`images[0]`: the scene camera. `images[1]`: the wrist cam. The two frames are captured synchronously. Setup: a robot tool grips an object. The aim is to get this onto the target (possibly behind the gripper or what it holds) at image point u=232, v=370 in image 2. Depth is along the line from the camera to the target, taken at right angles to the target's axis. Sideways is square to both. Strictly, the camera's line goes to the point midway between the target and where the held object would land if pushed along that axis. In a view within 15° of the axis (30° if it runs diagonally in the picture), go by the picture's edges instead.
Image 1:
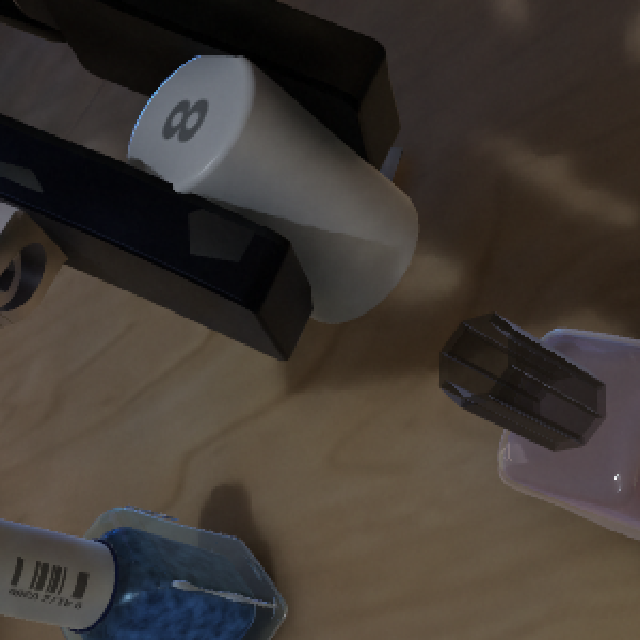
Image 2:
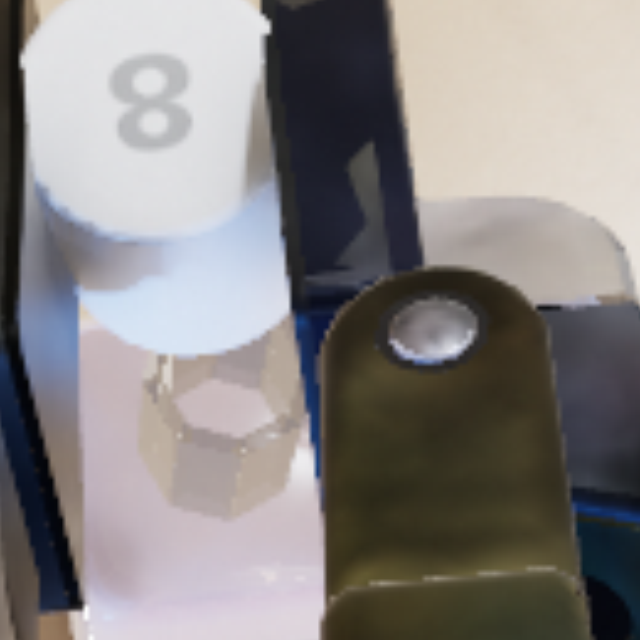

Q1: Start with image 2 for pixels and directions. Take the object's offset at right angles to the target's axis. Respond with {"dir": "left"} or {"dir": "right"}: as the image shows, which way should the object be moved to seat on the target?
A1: {"dir": "right"}
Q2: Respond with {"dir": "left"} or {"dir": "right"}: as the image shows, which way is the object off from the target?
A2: {"dir": "left"}
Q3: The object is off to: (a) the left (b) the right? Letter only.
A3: a
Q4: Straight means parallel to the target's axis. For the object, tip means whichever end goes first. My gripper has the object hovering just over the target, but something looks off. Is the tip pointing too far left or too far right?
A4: Too far right.
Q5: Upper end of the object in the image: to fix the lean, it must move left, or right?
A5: right
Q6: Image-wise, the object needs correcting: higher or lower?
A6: Lower
